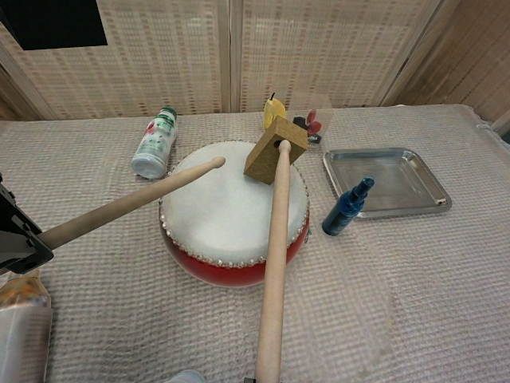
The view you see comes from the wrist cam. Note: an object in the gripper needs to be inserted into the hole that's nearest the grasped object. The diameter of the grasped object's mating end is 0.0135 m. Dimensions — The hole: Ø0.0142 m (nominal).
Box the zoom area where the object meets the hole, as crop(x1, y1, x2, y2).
crop(220, 80, 320, 180)
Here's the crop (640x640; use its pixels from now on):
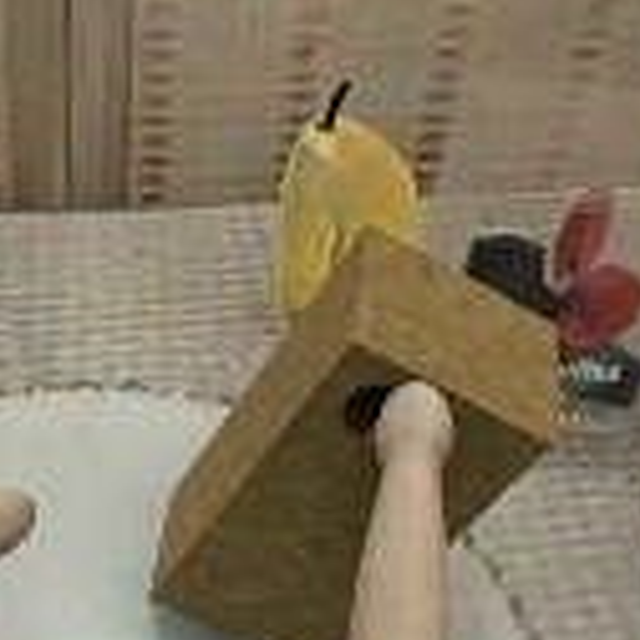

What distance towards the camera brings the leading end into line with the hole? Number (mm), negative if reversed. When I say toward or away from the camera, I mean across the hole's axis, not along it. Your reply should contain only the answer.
-6.6

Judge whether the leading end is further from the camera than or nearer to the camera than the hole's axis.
nearer

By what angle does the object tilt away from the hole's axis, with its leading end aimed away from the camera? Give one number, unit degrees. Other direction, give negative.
0
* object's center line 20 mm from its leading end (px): [411, 471]
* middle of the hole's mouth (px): [380, 414]
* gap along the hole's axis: 0.7 mm
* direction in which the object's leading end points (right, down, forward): [0.13, -0.81, 0.57]

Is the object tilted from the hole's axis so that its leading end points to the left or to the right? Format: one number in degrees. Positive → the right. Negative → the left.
0

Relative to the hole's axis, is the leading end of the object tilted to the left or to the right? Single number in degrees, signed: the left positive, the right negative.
0
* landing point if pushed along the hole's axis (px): [417, 389]
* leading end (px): [417, 392]
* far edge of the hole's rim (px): [378, 442]
